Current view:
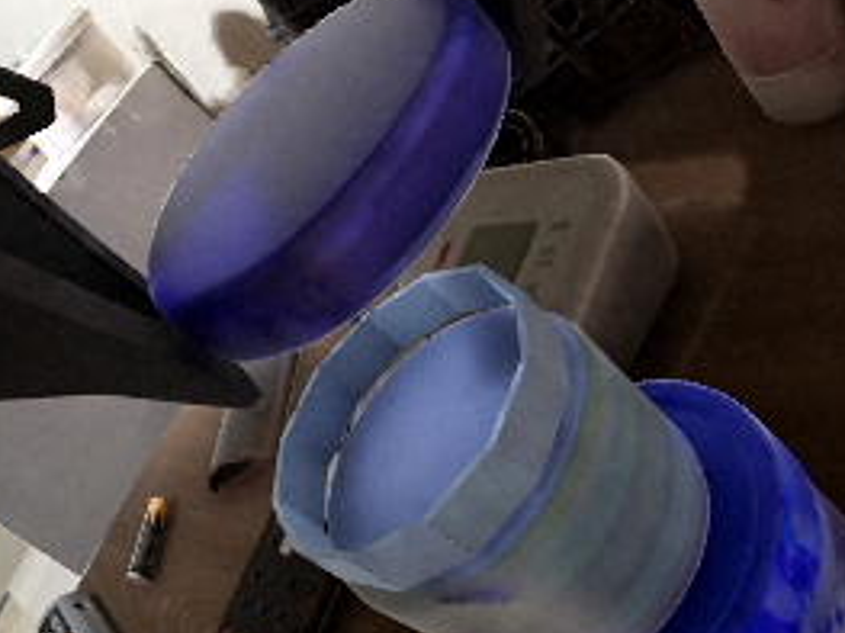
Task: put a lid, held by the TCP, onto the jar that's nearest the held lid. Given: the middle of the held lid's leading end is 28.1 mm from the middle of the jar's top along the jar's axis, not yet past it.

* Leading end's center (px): [347, 190]
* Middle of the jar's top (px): [389, 403]
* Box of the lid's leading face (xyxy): [205, 41, 514, 369]
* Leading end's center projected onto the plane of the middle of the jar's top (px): [472, 310]
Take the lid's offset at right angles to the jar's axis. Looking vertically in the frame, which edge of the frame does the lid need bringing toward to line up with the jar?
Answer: The bottom edge
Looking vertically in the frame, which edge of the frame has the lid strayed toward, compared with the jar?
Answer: The top edge
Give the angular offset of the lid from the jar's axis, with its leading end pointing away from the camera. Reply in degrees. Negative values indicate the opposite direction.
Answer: +4
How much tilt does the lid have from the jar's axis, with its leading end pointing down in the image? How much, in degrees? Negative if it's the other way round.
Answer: -1
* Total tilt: 4°
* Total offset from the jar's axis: 19.2 mm
